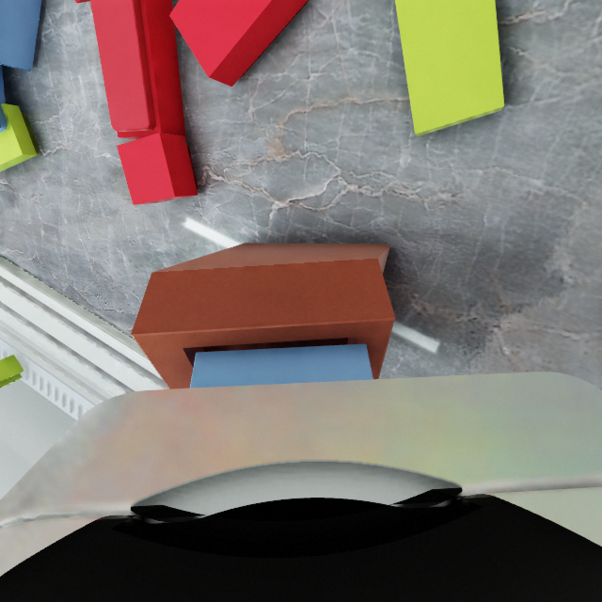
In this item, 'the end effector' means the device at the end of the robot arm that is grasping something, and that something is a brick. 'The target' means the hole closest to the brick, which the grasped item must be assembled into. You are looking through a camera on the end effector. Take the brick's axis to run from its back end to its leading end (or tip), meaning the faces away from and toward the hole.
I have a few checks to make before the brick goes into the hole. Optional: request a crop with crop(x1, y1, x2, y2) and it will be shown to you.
crop(20, 240, 360, 580)
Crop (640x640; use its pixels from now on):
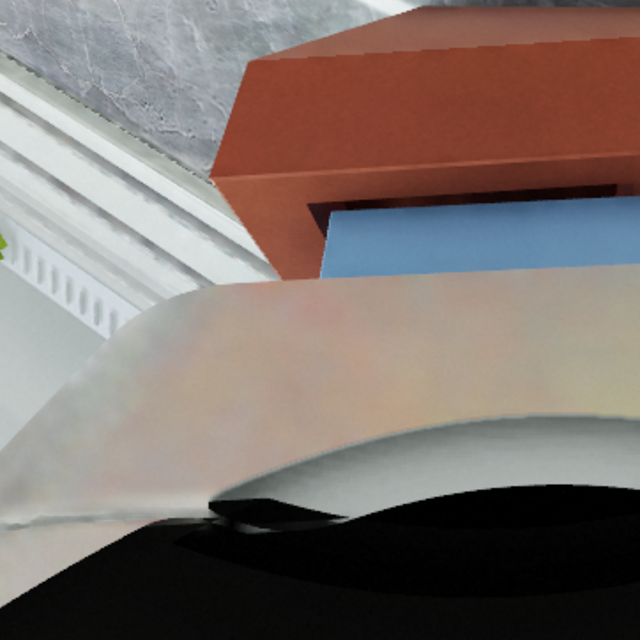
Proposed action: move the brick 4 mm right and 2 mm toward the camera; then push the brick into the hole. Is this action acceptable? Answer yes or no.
No. That move goes the wrong way. Shift the brick 4 mm left and 2 mm toward the camera. Then slide it straight in.
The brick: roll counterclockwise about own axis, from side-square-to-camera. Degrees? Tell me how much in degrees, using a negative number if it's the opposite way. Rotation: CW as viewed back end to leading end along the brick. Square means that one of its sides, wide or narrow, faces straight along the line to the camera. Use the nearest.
2
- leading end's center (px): (495, 241)
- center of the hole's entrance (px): (478, 235)
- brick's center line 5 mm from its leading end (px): (496, 262)
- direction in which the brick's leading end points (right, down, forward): [-0.05, -0.76, 0.64]
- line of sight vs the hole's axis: 59 degrees
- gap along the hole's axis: 1 mm
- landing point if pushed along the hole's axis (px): (495, 239)
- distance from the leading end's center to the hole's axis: 4 mm
